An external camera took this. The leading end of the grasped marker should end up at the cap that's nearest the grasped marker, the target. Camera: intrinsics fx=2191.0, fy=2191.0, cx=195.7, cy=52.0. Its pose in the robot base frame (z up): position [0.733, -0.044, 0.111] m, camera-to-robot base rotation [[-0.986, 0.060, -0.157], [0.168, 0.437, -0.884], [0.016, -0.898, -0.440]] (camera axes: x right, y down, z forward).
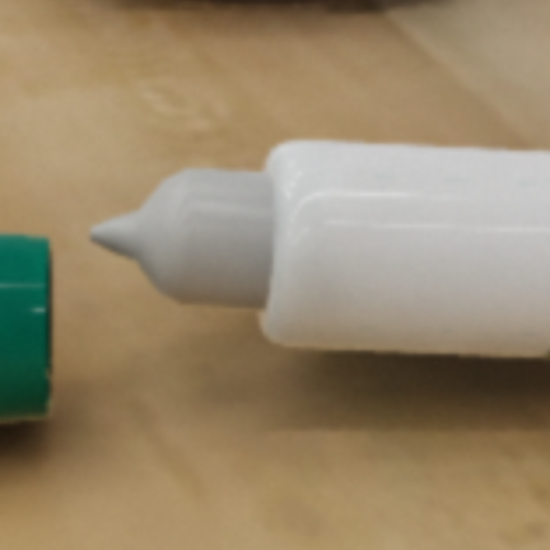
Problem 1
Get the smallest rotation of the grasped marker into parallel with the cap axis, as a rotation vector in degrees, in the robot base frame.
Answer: [0, 4, -1]
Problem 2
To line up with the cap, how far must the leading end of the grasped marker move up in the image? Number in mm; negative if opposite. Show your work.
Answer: Leading end at [90, 233], cap at [49, 327]
Gap along the axis ≈ 3.4 mm
Pushed straight in, it lands at [50, 234]
Its miss has a component of 93.0 px up in the image
Scale that way ≈ 11.96 px/mm
Offset = 93.0 / 11.96 = 7.8 mm
Answer: -7.8
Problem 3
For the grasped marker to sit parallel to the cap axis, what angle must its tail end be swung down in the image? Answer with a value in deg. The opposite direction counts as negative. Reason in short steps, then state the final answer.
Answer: Leading end at [90, 233]
30 mm back along its center line: [439, 249]
If it were straight, that would be at [442, 232]
The difference has a component of 17.0 px down in the image
At about 11.72 px/mm, that's 17.0 / 11.72 = 1.5 mm
Its tail end leans asin(1.5 / 30) = 3° that way, so its leading end points up in the image
Answer: -3
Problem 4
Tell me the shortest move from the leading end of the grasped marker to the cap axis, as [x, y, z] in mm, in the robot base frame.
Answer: [0.8, 5.7, -5.6]
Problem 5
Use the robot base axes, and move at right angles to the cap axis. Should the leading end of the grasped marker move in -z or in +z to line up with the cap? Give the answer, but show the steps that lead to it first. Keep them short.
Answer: Move down in the image ≈ 7.8 mm, along [0.07, 0.53, -0.85]
Move away from the camera ≈ -1.9 mm, along [-0.11, -0.84, -0.53]
z: 7.8 × -0.85 + -1.9 × -0.53 = -5.6 mm
Answer: -z
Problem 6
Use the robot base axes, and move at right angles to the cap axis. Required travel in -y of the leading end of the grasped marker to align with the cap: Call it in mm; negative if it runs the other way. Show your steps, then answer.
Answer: Move down in the image ≈ 7.8 mm, along [0.07, 0.53, -0.85]
Move away from the camera ≈ -1.9 mm, along [-0.11, -0.84, -0.53]
y: 7.8 × 0.53 + -1.9 × -0.84 = 5.7 mm
Answer: -5.7
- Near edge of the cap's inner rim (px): [47, 328]
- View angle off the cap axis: 89 degrees
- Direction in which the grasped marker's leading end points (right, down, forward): [-1.00, -0.05, -0.08]
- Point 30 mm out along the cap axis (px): [407, 324]
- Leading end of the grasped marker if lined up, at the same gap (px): [90, 326]
